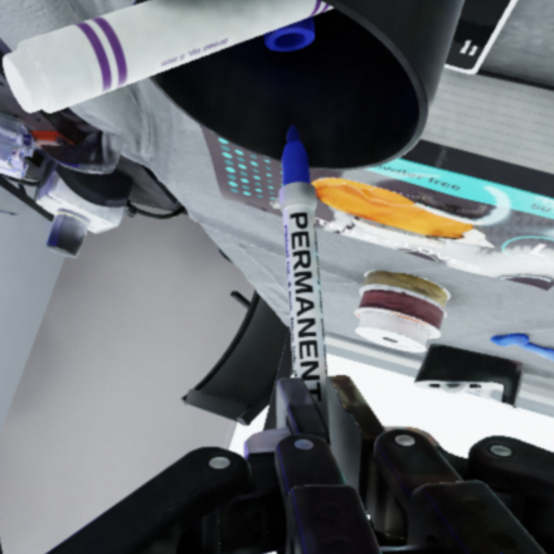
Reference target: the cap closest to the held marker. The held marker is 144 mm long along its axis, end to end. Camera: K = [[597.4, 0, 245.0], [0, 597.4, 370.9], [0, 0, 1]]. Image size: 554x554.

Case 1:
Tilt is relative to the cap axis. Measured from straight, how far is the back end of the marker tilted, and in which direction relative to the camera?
17.8°, toward the camera
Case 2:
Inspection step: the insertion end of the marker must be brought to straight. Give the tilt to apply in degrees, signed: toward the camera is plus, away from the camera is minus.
17.8°
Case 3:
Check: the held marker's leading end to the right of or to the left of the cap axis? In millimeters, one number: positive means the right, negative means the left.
-2
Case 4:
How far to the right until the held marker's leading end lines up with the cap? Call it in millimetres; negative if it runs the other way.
2
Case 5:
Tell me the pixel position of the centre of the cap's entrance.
(289, 40)
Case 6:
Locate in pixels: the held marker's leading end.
(292, 126)
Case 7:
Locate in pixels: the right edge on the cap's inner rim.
(304, 38)
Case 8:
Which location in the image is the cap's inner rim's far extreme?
(290, 47)
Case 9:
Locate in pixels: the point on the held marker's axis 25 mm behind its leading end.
(297, 197)
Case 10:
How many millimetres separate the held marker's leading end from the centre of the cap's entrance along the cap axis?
26 mm
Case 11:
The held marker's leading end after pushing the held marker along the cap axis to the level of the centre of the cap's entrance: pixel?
(284, 41)
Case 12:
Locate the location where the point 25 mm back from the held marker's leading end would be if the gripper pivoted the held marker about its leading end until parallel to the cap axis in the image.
(299, 205)
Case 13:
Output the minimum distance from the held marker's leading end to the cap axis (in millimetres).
2
